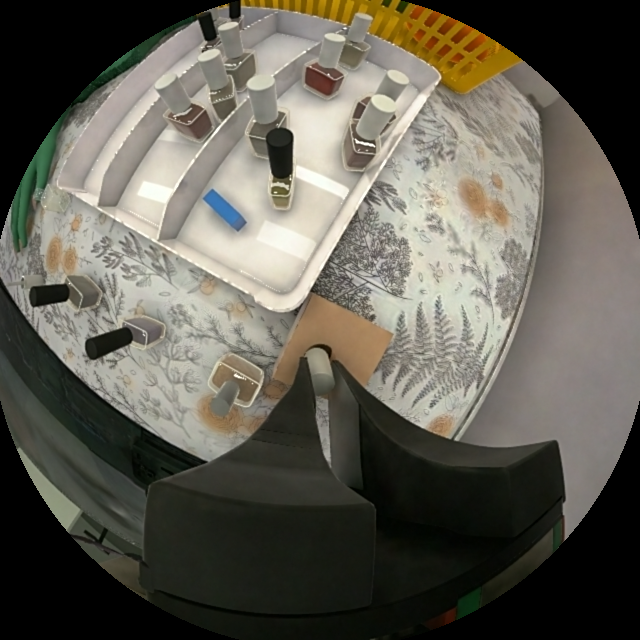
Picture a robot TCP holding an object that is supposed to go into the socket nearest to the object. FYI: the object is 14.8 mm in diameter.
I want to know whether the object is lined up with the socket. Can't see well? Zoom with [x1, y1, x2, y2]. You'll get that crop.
[260, 320, 360, 420]
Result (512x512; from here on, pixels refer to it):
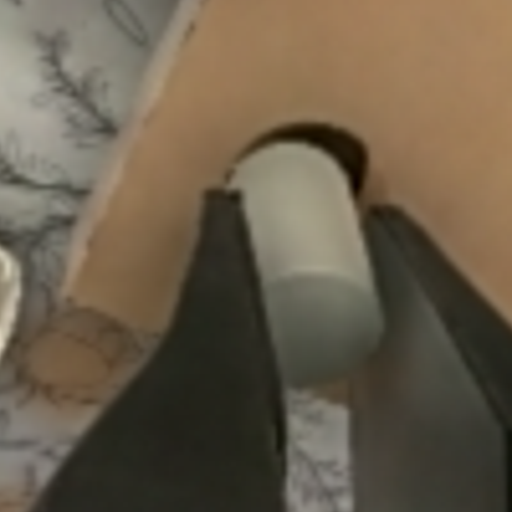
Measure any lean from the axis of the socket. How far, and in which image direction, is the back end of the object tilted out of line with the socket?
4° to the left
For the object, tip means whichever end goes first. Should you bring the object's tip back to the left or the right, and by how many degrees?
The left, 4°
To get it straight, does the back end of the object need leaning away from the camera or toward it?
Toward the camera
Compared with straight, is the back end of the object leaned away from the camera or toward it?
Away from the camera
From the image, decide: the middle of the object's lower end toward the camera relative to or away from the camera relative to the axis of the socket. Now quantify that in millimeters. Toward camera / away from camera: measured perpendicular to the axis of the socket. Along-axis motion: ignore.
2 mm toward
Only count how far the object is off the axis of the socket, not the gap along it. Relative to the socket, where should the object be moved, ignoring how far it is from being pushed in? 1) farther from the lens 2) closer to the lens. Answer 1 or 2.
1
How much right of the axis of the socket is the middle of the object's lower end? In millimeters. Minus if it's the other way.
-2
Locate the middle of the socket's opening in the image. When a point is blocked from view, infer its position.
(305, 201)
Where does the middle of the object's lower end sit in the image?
(286, 198)
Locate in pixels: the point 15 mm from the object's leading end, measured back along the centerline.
(297, 262)
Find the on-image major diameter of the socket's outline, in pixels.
168
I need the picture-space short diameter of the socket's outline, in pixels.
155
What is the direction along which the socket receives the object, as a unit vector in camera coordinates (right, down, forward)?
[-0.12, -0.17, 0.98]
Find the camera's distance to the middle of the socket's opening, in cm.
14.2 cm
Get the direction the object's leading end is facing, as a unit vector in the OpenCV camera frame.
[-0.09, -0.31, 0.94]
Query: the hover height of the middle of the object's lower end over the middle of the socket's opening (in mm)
1
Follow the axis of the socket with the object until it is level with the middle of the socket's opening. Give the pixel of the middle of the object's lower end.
(285, 194)
